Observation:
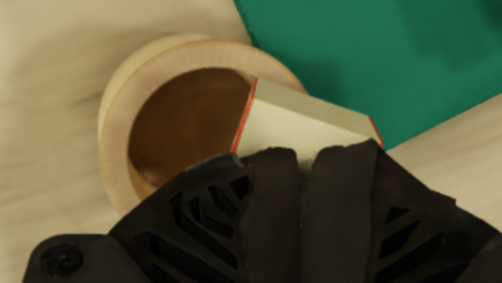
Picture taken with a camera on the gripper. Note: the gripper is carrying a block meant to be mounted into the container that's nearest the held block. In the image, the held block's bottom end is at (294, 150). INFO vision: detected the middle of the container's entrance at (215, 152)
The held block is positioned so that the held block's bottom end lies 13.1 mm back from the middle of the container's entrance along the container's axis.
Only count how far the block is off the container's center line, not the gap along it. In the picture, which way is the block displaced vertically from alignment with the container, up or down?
Up
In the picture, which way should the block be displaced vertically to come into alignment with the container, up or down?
Down
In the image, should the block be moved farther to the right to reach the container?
No
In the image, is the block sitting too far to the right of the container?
Yes
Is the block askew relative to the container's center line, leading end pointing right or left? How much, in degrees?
13° right
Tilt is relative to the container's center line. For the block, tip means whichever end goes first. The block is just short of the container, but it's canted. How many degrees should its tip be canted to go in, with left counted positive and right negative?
+13°
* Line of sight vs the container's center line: 12°
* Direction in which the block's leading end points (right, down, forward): [-0.02, -0.21, 0.98]
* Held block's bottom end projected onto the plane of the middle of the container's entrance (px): (282, 142)
